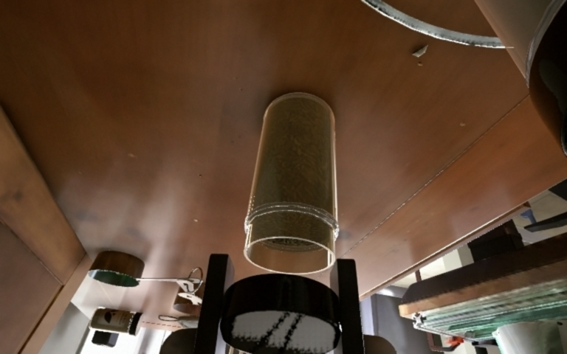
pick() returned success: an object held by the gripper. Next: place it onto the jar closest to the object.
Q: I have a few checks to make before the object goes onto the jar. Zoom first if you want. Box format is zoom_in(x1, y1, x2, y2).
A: zoom_in(190, 184, 360, 354)
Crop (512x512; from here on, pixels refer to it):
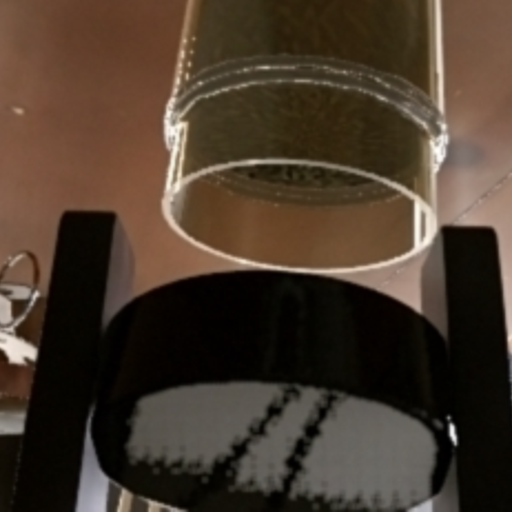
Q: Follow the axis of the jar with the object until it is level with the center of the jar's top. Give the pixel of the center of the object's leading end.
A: (287, 216)
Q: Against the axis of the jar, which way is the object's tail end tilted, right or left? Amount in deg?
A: right, 1°
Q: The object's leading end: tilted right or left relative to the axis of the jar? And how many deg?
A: left, 1°
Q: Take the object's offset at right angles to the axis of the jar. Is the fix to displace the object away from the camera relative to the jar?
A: Yes
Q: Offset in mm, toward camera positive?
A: 1.8 mm
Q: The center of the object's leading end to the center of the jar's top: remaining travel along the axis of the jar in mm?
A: 19.8 mm
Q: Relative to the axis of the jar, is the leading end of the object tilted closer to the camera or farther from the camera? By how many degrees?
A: farther, 11°
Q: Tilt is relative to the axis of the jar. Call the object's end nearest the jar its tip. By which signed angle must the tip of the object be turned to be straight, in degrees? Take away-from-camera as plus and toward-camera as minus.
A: -11°
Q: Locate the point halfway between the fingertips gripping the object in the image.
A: (279, 230)
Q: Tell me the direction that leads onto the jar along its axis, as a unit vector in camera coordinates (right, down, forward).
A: [0.08, -0.79, 0.61]
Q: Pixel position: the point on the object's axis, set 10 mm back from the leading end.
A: (271, 442)
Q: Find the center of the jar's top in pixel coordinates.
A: (298, 222)
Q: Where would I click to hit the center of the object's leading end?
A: (276, 361)
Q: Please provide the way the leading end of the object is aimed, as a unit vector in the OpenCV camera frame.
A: [0.05, -0.66, 0.75]
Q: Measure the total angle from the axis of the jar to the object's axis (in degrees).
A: 11°
